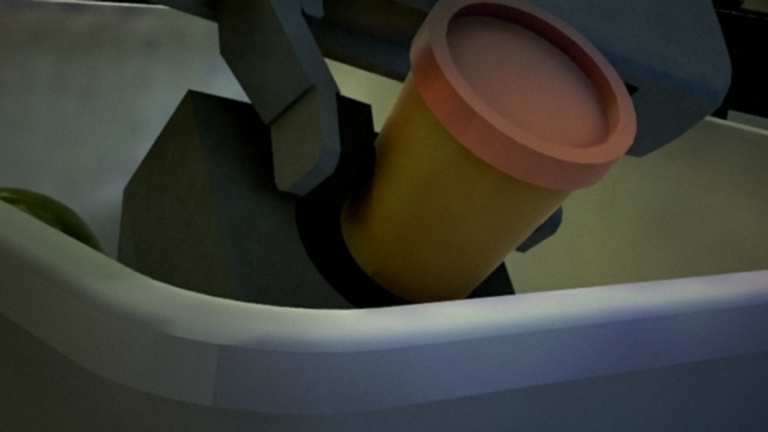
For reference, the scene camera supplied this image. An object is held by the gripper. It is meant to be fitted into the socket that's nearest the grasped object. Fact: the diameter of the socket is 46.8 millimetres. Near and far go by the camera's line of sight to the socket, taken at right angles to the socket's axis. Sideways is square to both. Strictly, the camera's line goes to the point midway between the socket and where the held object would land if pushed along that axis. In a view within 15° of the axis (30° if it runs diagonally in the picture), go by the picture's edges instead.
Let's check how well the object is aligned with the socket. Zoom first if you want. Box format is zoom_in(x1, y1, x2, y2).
zoom_in(240, 22, 650, 432)
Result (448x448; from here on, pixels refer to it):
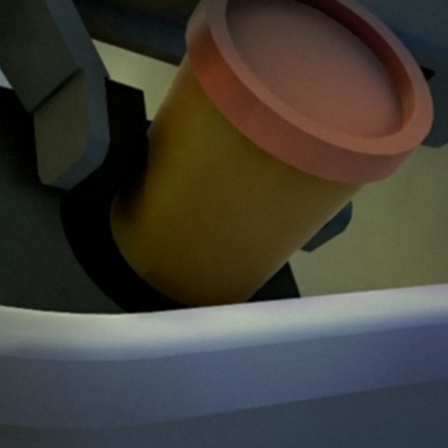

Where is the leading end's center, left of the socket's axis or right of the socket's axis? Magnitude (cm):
Right, 0.35 cm

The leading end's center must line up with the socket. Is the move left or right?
Left

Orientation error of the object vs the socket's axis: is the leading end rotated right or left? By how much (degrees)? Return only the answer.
Right, 3°

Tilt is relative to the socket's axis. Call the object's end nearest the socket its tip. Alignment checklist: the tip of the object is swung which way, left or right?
right

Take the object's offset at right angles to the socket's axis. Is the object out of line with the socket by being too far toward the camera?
No
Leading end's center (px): [185, 242]
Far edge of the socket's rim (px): [205, 193]
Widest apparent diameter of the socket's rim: 230 px
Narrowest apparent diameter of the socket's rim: 141 px
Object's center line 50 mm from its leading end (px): [309, 75]
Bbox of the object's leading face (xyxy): [109, 178, 259, 311]
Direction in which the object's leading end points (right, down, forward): [-0.45, 0.64, 0.62]
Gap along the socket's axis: 0.13 cm
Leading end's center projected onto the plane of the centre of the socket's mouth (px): [182, 246]
